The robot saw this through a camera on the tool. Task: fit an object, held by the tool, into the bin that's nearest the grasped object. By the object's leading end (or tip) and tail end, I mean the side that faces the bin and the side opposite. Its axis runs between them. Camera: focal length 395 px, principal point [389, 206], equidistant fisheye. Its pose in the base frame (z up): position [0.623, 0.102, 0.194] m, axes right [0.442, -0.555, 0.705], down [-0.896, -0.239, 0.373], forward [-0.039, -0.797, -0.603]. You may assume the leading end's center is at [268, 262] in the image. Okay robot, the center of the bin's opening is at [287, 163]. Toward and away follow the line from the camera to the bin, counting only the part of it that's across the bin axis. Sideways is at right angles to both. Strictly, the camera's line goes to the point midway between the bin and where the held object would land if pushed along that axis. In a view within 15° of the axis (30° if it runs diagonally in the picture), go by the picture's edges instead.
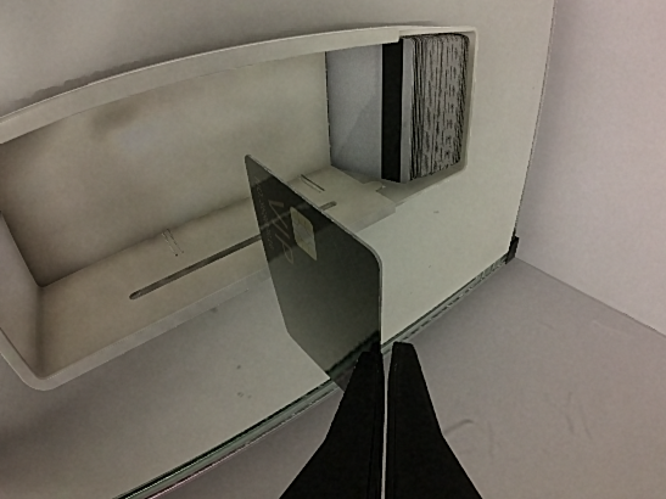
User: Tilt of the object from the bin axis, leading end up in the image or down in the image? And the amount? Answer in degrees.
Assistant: 3.0° up
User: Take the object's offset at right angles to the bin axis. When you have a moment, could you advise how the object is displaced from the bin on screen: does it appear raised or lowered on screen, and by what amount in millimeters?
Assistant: Lowered, 33.6 mm
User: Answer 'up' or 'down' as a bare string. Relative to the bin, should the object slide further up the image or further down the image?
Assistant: up
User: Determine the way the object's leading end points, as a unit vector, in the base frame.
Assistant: [0.07, 0.06, -1.00]
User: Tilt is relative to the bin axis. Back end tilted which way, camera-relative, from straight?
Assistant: Away from the camera.
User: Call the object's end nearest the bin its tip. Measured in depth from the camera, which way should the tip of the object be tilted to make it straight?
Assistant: Away from the camera
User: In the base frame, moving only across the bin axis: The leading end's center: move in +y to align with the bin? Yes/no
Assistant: no
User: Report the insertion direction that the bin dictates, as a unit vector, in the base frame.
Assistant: [0.00, 0.00, -1.00]
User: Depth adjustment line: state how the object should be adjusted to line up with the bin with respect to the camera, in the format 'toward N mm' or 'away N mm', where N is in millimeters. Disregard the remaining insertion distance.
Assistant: away 6.4 mm
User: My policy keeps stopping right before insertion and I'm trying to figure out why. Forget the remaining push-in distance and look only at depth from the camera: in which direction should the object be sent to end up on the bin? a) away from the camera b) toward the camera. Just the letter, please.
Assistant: a
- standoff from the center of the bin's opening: 32.7 mm
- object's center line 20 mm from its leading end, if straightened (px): [301, 292]
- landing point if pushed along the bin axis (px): [228, 222]
